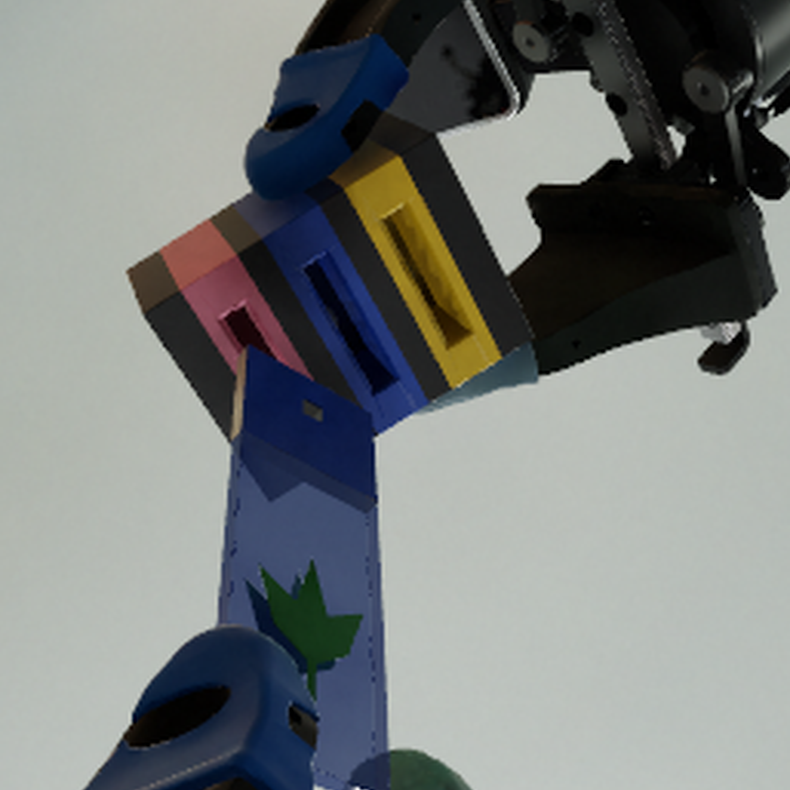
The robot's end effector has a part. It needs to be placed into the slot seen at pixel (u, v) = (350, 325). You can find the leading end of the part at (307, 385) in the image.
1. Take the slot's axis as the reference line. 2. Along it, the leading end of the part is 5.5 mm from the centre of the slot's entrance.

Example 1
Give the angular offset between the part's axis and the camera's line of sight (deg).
38°
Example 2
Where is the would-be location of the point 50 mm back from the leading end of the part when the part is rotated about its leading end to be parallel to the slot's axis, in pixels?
(404, 529)
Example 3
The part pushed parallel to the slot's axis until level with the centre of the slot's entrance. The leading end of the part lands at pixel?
(299, 373)
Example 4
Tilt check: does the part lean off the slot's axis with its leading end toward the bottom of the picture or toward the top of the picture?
Up
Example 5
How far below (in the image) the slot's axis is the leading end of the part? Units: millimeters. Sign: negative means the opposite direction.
8.5
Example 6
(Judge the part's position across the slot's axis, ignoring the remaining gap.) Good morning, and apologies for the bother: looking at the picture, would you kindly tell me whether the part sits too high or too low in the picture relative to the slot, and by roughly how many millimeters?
Too low, by 8.5 mm
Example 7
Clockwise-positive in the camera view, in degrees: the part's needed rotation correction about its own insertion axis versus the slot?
28°
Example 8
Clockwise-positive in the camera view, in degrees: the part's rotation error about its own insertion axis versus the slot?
-28°
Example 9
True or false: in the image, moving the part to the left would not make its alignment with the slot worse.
False
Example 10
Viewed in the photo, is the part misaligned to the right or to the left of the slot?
Left
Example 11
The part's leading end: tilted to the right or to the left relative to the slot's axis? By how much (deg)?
Right, 14°
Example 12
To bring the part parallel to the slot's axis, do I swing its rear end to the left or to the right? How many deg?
Right, 14°
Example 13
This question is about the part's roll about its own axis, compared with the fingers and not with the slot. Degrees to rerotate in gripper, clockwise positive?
+14°
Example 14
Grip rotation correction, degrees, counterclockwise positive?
-14°
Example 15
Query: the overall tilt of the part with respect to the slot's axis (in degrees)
21°
